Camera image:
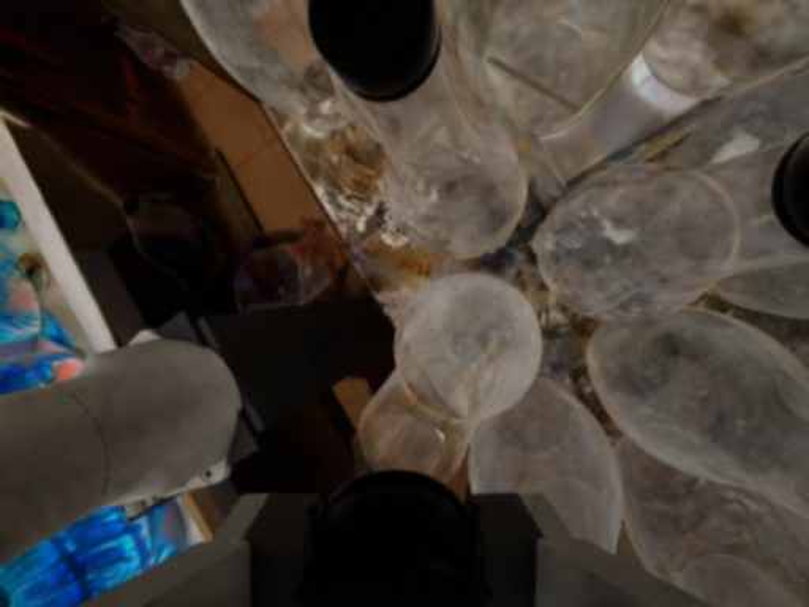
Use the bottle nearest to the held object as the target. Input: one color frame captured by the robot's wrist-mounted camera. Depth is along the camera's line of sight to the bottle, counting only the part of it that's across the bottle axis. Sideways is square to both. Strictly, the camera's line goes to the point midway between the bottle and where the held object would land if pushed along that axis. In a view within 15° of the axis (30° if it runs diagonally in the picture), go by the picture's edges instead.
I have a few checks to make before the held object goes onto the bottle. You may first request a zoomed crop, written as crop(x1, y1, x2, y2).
crop(250, 247, 610, 607)
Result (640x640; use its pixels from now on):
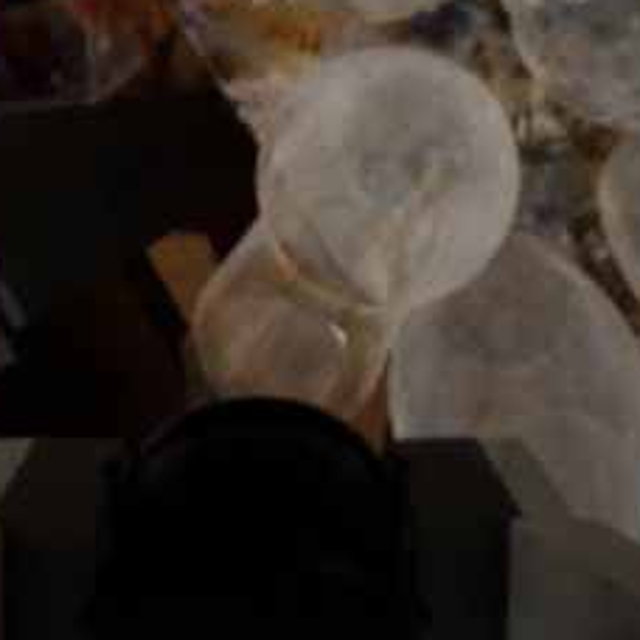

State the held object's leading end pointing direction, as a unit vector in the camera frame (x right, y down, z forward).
[-0.02, -0.32, 0.95]

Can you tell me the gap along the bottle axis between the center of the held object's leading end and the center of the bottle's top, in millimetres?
16.6 mm

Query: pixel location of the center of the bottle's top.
[265, 373]

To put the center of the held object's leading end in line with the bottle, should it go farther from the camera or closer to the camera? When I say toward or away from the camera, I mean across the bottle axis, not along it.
closer

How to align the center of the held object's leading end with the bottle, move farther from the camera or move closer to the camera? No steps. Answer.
closer

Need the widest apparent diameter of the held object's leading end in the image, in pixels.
267 px

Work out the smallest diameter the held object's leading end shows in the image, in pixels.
206 px

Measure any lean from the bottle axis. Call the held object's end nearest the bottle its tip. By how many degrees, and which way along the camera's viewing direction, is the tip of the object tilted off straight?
8° toward the camera

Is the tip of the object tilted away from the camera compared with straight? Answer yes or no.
no

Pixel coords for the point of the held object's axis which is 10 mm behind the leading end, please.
[256, 587]

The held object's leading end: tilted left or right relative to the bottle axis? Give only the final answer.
left

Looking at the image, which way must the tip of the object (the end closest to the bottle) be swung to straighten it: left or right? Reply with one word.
right

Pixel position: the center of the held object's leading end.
[256, 503]

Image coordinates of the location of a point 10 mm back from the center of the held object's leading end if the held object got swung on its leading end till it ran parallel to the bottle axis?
[230, 563]

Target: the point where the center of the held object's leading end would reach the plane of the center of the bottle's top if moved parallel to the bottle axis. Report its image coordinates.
[288, 430]

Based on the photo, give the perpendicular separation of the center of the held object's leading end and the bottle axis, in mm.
8.1 mm
